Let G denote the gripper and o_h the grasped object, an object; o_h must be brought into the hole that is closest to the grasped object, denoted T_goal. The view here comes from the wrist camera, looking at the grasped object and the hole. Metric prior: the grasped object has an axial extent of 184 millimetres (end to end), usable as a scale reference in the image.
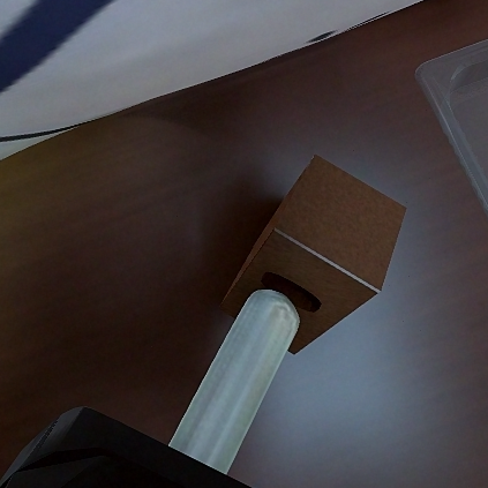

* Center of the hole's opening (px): [290, 292]
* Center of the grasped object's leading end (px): [281, 297]
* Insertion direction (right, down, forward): [0.44, -0.68, 0.58]
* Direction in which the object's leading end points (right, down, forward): [0.45, -0.59, 0.67]
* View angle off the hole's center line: 57°
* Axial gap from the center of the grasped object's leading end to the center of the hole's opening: 3 mm
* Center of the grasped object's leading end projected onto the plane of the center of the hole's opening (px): [285, 289]

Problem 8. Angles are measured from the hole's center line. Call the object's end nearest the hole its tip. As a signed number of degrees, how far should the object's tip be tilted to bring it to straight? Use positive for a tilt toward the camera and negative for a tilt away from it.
+7°

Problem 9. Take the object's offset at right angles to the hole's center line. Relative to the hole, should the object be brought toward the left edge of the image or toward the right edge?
It should be brought toward the right edge.

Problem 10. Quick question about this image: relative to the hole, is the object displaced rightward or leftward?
It's displaced leftward.

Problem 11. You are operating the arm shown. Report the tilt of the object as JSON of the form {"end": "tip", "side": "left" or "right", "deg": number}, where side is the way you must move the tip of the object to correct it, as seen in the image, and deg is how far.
{"end": "tip", "side": "left", "deg": 2}

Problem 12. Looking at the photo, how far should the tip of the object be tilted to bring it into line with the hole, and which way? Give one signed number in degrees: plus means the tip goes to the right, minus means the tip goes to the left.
-2°
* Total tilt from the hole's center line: 7°
